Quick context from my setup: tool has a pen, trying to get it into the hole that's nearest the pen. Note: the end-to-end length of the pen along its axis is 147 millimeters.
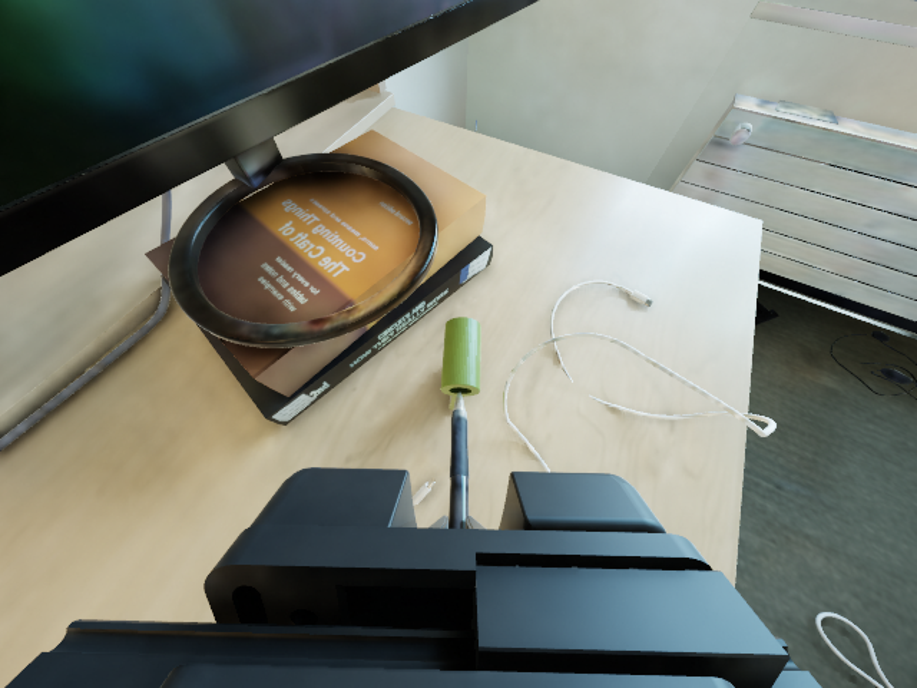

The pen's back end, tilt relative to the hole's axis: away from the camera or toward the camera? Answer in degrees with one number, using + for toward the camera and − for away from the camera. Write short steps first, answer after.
If it were straight, the pen would be seen about 73° from end-on
It's seen about 53° from end-on
Its back end leans 73 - 53 = 20° toward the camera, so its leading end points away from the camera
Final answer: 20
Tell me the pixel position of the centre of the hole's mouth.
(460, 390)
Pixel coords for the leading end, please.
(459, 393)
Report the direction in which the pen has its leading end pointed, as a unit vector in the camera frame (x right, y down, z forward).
[0.02, -0.68, 0.73]
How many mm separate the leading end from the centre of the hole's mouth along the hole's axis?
1.7 mm
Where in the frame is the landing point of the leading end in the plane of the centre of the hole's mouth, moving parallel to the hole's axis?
(459, 390)
